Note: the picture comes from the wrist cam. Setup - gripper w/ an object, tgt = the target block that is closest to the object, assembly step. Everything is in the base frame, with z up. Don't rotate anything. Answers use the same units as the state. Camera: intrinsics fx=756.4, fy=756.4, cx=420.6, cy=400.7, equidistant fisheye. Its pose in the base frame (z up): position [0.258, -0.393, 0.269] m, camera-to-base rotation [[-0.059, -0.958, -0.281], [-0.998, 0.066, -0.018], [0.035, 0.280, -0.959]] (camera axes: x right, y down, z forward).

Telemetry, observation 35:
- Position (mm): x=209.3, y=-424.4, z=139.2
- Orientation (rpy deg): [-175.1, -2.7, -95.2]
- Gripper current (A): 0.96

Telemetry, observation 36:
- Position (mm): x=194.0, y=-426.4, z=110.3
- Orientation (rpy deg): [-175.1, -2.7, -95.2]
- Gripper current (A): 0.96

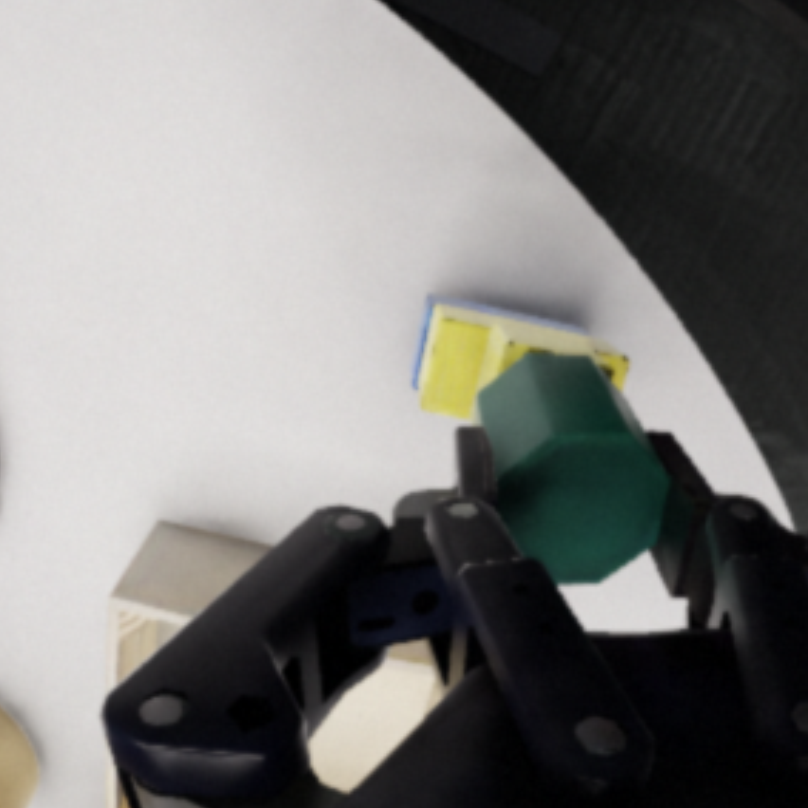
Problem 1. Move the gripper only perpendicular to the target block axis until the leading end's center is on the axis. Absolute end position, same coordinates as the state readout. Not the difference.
x=194.3, y=-428.4, z=110.3
